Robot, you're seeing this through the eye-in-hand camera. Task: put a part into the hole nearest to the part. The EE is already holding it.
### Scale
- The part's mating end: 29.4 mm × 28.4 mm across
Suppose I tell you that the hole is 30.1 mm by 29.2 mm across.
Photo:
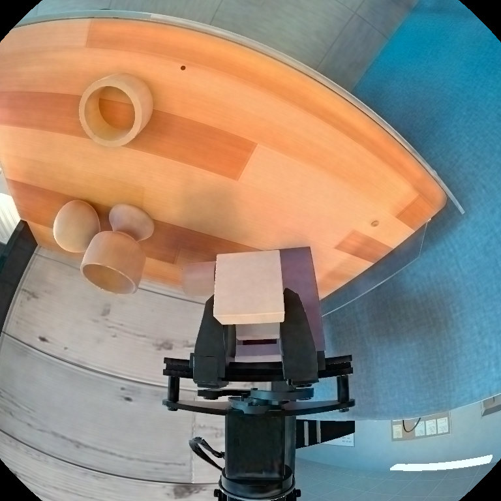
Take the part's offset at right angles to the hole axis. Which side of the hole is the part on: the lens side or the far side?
the lens side
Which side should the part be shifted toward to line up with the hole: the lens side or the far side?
the far side
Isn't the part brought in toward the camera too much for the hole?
Yes
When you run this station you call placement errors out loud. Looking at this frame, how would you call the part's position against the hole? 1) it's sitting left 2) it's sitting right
2
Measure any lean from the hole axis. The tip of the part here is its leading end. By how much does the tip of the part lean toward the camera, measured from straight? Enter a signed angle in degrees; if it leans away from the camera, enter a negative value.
-6°
